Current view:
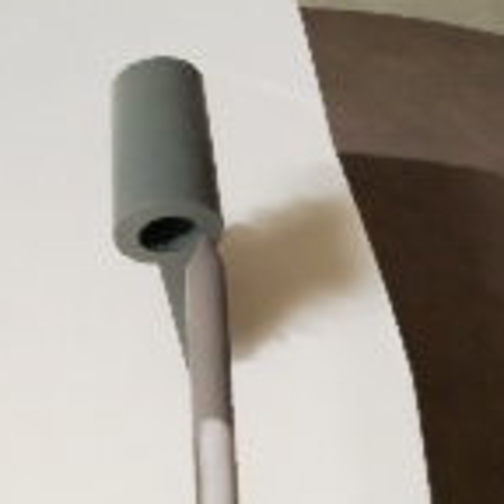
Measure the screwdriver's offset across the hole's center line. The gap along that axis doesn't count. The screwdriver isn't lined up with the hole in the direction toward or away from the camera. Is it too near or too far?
Too far
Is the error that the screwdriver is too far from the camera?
Yes
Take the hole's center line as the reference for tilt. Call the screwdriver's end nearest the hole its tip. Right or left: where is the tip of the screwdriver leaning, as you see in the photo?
right
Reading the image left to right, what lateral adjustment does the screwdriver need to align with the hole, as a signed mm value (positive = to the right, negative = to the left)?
-5.8 mm
